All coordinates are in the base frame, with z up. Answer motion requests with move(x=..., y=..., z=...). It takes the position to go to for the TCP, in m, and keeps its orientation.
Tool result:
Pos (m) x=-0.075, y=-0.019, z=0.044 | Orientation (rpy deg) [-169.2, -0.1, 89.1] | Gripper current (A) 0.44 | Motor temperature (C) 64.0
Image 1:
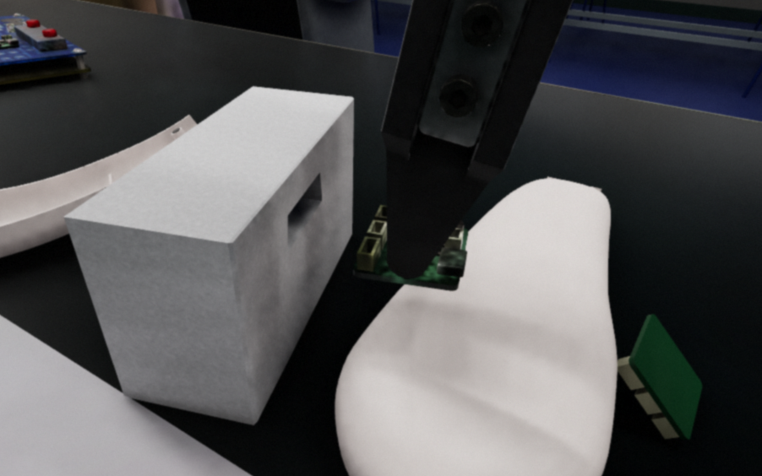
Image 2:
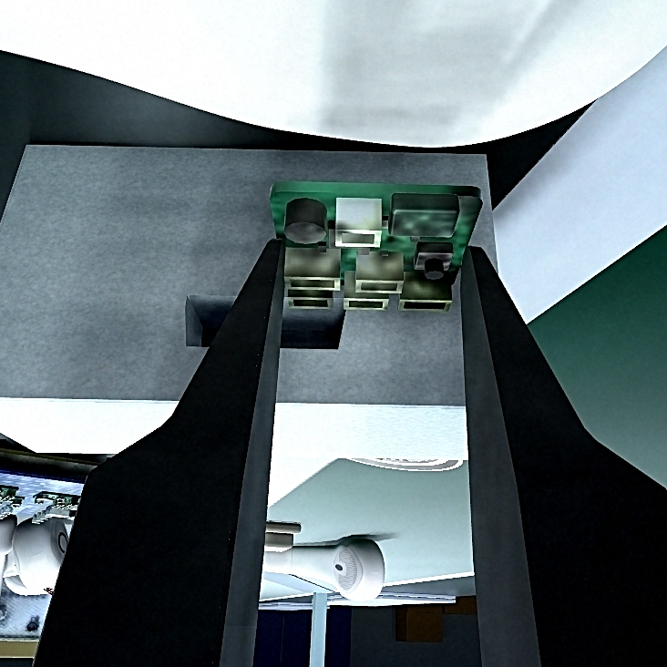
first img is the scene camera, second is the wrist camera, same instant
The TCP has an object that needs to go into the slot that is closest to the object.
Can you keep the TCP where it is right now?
move(x=-0.075, y=-0.019, z=0.044)
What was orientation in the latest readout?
[-169.2, -0.1, 89.1]
